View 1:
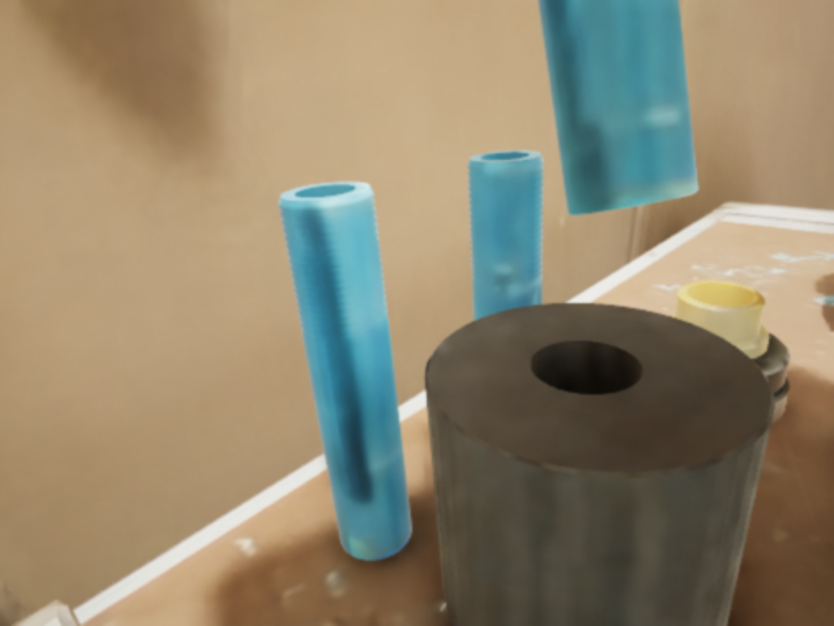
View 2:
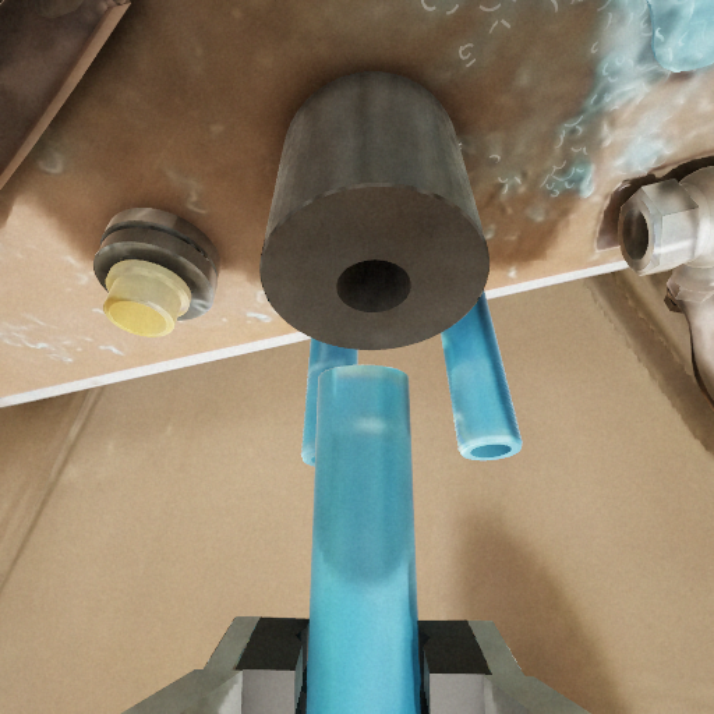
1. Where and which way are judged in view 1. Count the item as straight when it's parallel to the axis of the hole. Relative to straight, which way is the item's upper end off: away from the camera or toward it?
Its upper end is off away from the camera.
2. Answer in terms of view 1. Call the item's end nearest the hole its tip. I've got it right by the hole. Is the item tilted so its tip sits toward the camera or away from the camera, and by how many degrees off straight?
Tip toward the camera, 11°
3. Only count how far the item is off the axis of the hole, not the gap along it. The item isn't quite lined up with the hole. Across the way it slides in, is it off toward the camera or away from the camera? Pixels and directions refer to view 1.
toward
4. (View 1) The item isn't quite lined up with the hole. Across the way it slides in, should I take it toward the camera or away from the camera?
away
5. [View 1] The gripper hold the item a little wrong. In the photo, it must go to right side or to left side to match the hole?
Left side
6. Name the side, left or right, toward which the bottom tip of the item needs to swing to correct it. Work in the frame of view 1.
left
